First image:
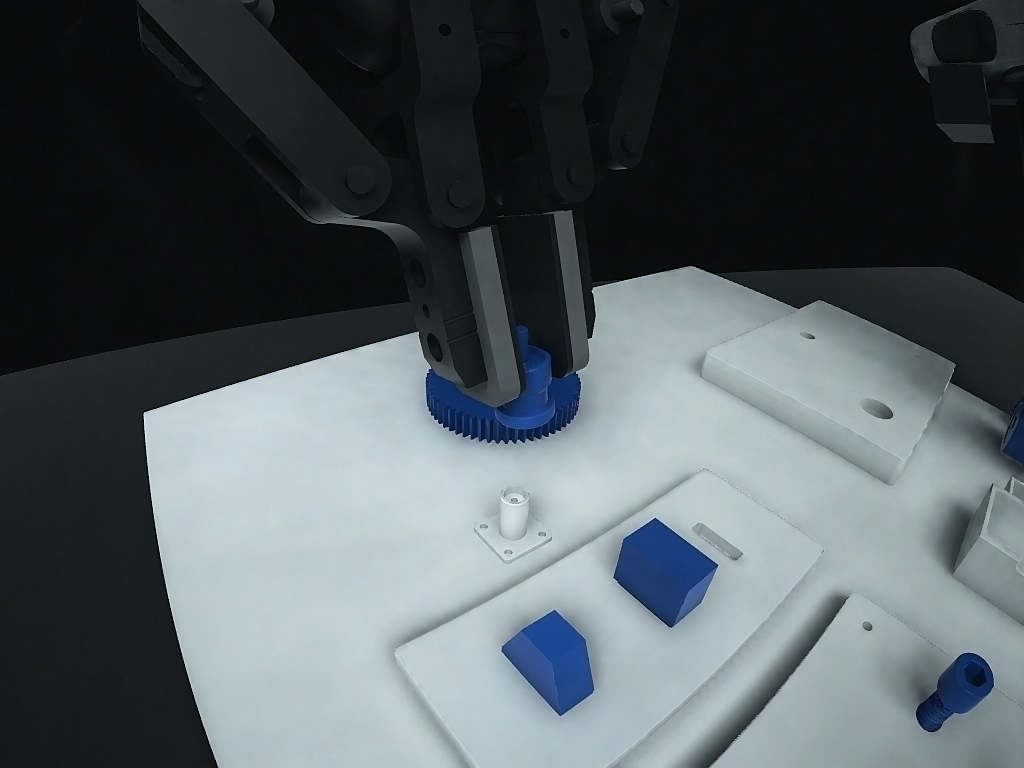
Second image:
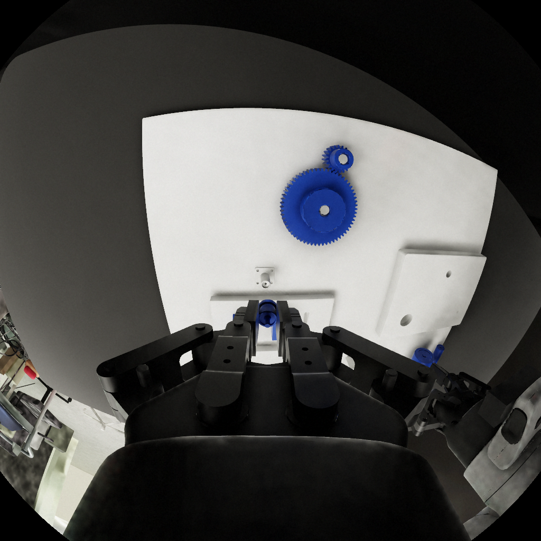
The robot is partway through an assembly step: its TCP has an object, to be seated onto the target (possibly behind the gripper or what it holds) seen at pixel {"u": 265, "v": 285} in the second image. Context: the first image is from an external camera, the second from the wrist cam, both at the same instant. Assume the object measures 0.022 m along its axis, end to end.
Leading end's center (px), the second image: (267, 307)
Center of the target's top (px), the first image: (514, 494)
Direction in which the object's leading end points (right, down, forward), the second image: [0.00, -0.38, 0.93]
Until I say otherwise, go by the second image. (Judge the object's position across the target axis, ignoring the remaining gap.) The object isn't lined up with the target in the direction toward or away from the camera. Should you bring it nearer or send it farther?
Nearer
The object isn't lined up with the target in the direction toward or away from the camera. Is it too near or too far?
Too far
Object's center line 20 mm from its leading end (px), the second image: (267, 323)
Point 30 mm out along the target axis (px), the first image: (519, 404)
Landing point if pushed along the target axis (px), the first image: (519, 500)
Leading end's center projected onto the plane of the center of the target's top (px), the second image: (265, 287)
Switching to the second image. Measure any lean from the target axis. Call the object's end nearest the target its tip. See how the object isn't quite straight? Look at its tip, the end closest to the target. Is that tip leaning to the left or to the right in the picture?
Right
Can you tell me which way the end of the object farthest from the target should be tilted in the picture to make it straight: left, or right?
Right
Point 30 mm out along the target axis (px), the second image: (268, 305)
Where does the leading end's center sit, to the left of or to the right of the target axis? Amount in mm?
Left, 1 mm
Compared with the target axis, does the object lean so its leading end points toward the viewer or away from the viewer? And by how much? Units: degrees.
Away, 4°
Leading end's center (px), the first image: (524, 413)
